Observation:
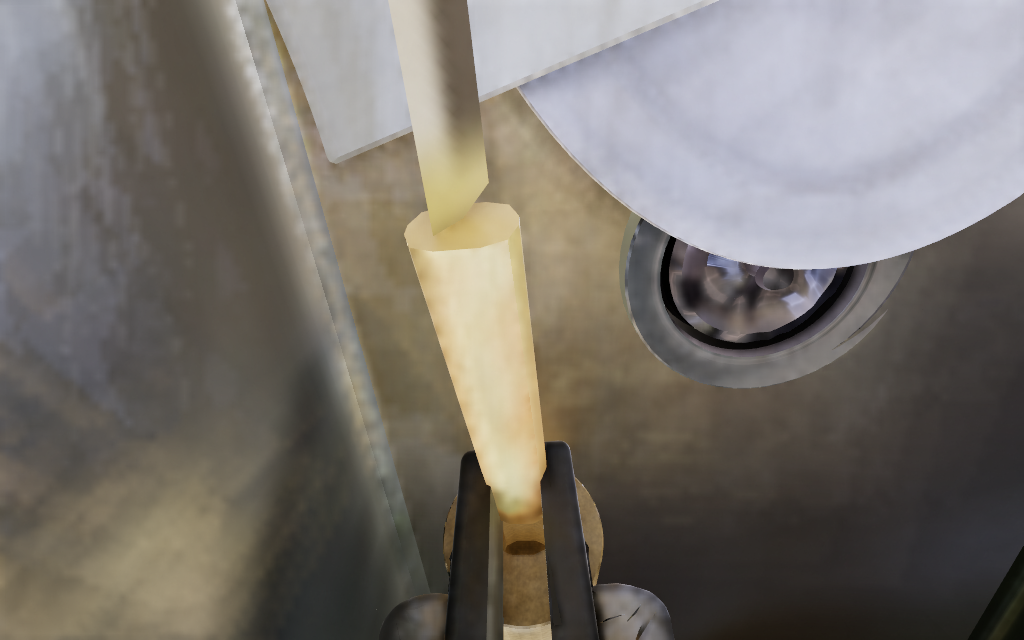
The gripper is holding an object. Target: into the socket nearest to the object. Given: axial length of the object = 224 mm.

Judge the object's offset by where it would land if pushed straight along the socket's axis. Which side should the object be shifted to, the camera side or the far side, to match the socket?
The far side, 3.4 mm.

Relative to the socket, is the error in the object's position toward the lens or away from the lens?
Toward the lens

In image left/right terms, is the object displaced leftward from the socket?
No

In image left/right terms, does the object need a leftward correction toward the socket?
Yes
